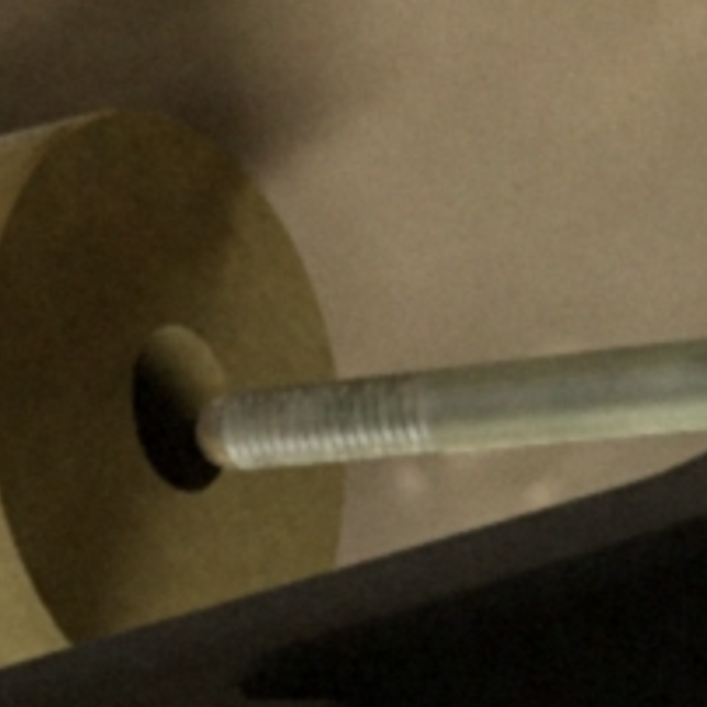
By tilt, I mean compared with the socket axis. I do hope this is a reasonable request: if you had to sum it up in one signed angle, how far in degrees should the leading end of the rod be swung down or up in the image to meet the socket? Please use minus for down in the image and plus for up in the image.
-3°

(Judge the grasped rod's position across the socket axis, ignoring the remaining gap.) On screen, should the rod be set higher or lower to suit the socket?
higher

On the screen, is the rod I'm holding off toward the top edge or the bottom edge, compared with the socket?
bottom

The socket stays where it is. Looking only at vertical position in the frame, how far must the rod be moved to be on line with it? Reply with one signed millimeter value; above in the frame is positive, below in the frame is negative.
+1.7 mm

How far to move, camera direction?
3.5 mm away from the camera.

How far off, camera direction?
3.5 mm too close to the camera.
